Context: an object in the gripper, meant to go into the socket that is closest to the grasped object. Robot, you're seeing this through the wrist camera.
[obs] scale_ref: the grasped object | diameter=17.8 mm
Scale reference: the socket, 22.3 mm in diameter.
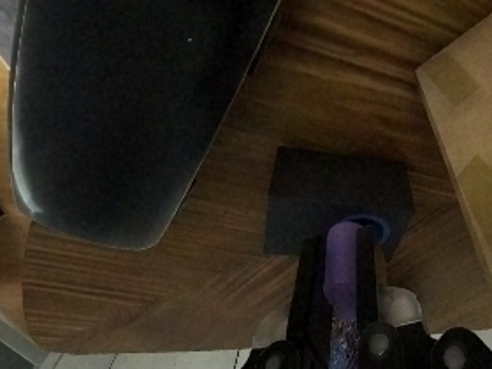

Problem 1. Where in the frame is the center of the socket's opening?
(360, 233)

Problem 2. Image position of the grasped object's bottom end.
(347, 234)

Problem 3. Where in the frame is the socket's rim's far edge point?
(360, 247)

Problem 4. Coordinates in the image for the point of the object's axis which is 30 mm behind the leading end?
(347, 306)

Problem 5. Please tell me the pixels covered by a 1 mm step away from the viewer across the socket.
1.3

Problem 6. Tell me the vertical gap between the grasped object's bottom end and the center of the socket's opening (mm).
8.6 mm

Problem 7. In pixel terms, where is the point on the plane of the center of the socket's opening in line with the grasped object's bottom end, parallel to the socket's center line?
(347, 217)

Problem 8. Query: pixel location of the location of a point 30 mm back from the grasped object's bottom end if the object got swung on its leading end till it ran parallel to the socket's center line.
(349, 308)

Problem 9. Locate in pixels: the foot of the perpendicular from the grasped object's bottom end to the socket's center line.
(361, 250)

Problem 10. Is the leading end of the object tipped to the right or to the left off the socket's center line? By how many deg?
Right, 1°

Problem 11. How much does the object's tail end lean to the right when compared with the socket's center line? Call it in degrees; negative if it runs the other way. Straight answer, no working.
-1

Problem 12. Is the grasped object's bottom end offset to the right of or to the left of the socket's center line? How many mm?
Left, 5.5 mm

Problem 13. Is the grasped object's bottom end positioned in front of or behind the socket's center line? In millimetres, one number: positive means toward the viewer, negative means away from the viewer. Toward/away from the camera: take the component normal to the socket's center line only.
12.4

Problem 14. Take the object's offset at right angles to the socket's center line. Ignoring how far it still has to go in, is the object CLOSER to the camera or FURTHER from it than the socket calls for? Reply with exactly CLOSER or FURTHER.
CLOSER
